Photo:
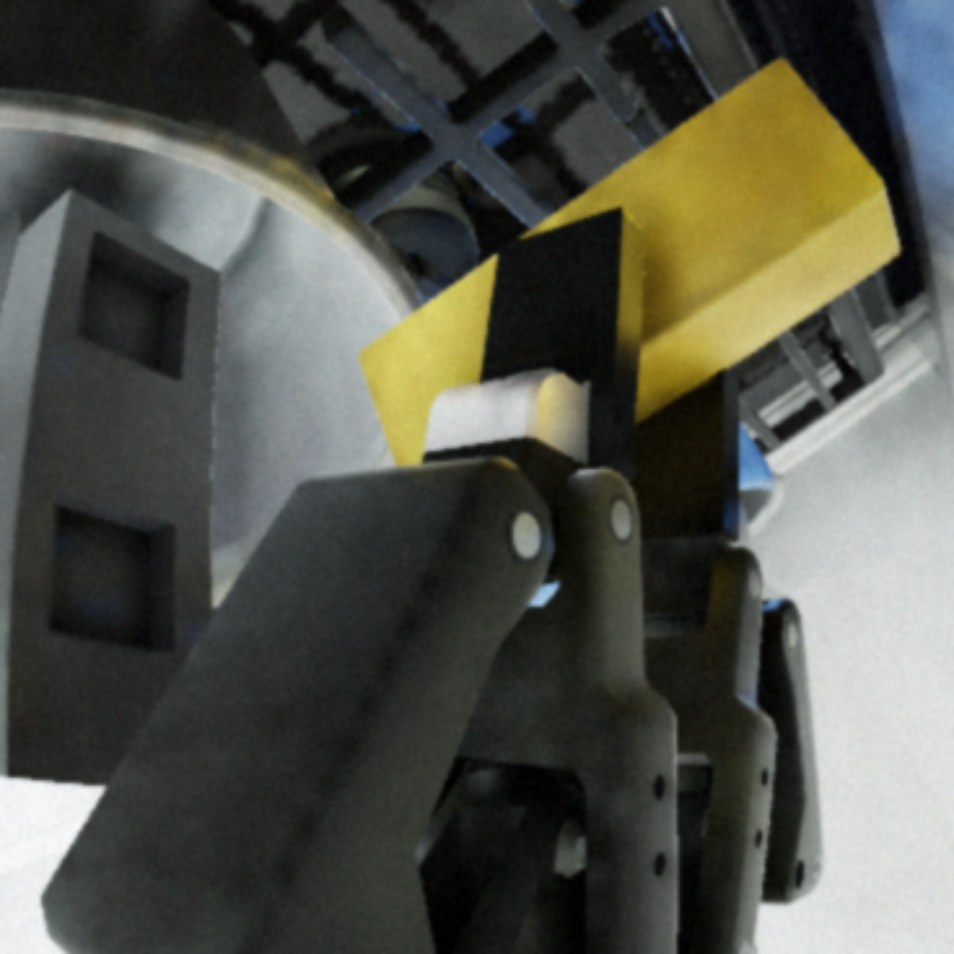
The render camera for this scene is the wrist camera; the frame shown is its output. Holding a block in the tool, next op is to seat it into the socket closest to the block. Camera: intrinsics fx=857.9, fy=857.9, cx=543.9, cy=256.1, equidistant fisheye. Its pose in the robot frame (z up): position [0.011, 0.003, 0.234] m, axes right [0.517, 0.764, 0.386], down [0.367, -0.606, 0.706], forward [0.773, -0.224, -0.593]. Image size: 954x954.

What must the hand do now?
Swing the block's tail end 9° toward the bottom of the picture and 7° nearer to the camera, pivoting on its leading end. Roll it 8° clockwise, as seen from its tail end. Shift the block 3.9 mm toward the bottom of the picture and 13.2 mm nearer to the camera. Then guide it straight in.
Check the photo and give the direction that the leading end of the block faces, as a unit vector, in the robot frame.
[-0.04, -1.00, -0.05]
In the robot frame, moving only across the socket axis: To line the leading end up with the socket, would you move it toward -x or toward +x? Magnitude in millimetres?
-x, 10.4 mm
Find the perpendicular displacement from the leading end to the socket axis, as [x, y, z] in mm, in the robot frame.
[-10.4, -2.2, 8.8]
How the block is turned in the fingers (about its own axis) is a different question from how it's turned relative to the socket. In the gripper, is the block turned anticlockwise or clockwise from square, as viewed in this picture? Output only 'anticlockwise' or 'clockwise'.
anticlockwise
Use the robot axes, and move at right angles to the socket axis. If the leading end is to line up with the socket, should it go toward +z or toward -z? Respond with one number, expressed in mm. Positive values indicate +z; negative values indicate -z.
8.8
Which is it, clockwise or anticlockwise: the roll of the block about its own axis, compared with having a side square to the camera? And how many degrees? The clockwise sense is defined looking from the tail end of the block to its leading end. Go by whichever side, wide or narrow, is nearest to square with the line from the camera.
clockwise, 26°
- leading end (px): (426, 435)
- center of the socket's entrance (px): (115, 573)
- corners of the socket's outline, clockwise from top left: (56, 486), (175, 524), (175, 654), (47, 630)
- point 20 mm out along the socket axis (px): (165, 556)
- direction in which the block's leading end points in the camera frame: [-0.80, 0.55, 0.22]
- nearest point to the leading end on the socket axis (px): (393, 474)
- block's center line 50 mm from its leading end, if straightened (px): (691, 323)
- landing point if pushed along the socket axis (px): (152, 542)
